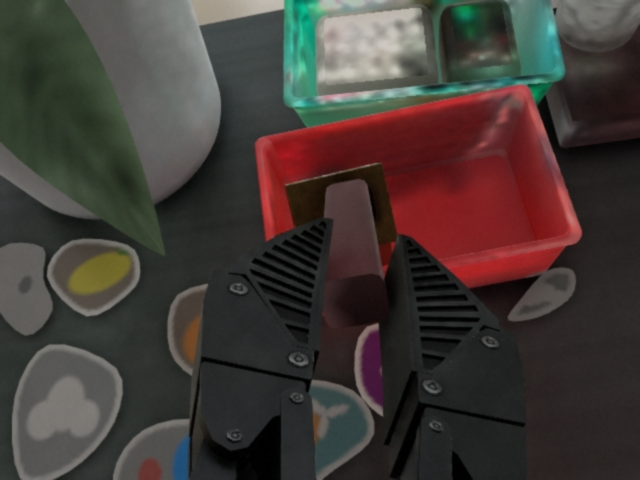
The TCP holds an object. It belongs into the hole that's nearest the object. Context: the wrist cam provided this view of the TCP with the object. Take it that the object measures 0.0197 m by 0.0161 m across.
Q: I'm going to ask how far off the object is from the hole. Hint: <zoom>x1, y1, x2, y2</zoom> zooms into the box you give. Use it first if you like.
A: <zoom>270, 150, 400, 280</zoom>
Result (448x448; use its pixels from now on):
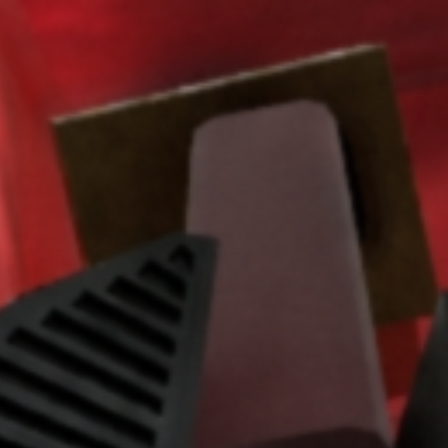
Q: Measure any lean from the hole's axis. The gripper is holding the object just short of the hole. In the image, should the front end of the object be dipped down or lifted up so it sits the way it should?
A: down
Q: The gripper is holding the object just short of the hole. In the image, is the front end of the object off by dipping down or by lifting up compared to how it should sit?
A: up
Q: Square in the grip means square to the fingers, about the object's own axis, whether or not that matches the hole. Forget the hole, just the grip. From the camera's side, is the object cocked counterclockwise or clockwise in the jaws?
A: counterclockwise
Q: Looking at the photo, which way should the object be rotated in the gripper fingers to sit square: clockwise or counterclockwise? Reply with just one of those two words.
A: clockwise
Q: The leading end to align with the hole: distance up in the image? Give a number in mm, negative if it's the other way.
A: -5
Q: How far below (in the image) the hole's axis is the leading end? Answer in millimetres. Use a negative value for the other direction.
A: -5
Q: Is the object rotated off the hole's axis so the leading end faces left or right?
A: right
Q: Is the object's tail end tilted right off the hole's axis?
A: no
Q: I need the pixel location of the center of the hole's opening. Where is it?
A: [293, 203]
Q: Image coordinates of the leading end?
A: [269, 165]
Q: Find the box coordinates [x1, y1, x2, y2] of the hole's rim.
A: [203, 121, 381, 286]
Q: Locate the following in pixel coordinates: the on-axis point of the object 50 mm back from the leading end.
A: [276, 287]
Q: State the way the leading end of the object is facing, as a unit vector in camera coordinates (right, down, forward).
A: [0.03, -0.34, 0.94]
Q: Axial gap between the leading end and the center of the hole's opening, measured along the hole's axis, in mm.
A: Hard to tell from nearly end-on: about 0 to 11 mm. A look from the side would settle it.
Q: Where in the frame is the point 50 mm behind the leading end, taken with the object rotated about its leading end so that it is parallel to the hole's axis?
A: [336, 180]
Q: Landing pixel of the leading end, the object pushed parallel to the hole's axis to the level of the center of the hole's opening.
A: [265, 164]
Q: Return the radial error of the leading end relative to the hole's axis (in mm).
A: 7 mm
